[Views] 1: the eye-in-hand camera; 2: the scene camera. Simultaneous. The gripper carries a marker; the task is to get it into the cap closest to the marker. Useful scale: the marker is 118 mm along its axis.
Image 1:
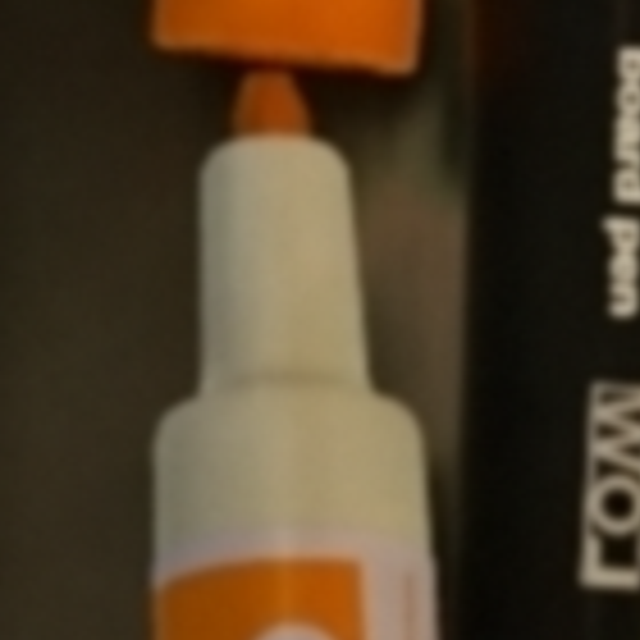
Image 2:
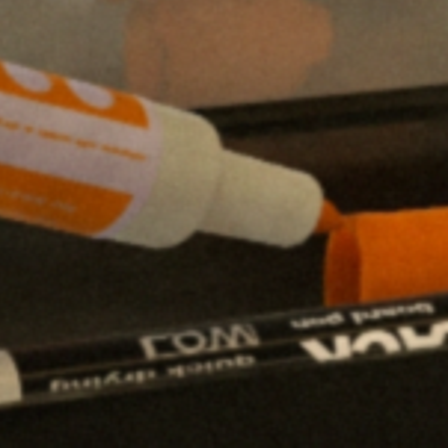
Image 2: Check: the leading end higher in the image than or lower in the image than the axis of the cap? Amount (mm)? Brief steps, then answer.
Leading end at (340, 221), cap at (344, 285)
Gap along the axis ≈ 1.8 mm
Pushed straight in, it lands at (353, 221)
Its miss has a component of 63.5 px toward the top of the picture
Scale that way ≈ 7.87 px/mm
Offset = 63.5 / 7.87 = 8.1 mm
So: 8.1 mm higher
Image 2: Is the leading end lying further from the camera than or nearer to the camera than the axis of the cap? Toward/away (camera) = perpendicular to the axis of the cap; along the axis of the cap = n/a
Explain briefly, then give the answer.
Image 2: leading end at (340, 221), cap at (344, 285)
Image 1: leading end at (268, 75), cap at (282, 56)
Let g be the gap along the axis, d the offset away from image 2's camera, and s the offset downward in image 2
s ≈ -8.1 mm
In image 2 it looks 0.3 mm out along the axis: 0.96 g + 0.3 d = 0.3
In image 1 it looks -0.8 mm across the axis (right is positive): -0.82 d + 0.58 s = -0.8
Solving: g = 1.8 mm, d = -4.8 mm
So: nearer
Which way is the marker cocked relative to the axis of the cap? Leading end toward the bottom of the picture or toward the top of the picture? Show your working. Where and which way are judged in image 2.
Leading end at (340, 221)
30 mm back along its center line: (151, 159)
If it were straight, that would be at (107, 226)
The difference has a component of 65.0 px toward the top of the picture
At about 8.16 px/mm, that's 65.0 / 8.16 = 8.0 mm
Its rear end leans asin(8.0 / 30) = 15° that way, so its leading end points toward the bottom of the picture
So: down
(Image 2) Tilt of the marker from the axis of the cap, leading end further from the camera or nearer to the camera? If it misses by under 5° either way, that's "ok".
further
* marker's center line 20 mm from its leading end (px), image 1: (283, 352)
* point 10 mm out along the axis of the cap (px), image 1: (269, 196)
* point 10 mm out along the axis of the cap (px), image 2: (268, 287)
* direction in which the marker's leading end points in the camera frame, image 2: [0.74, 0.31, 0.59]
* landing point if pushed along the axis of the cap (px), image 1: (270, 49)
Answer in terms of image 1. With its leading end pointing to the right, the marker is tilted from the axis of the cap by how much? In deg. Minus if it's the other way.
-8
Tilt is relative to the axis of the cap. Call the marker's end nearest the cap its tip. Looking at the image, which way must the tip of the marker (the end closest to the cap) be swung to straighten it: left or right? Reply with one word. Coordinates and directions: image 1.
right
